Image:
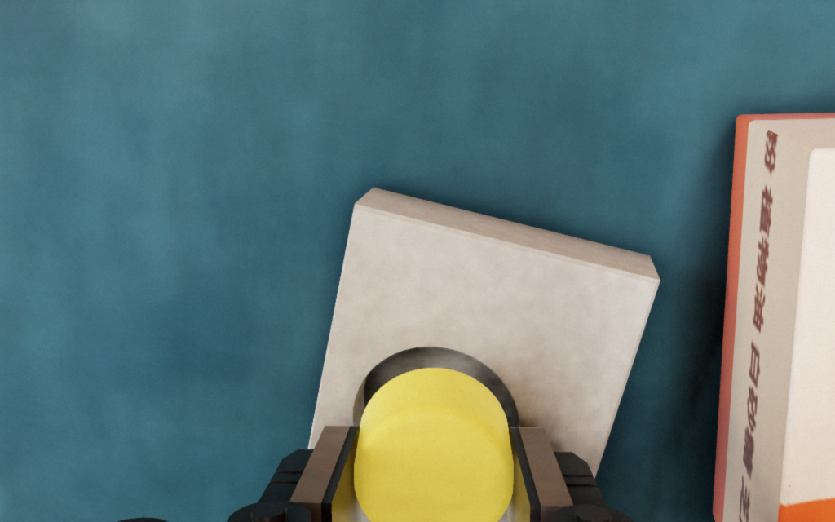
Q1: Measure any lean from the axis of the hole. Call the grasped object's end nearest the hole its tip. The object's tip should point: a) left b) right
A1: b
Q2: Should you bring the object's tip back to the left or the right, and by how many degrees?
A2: The right, 8°
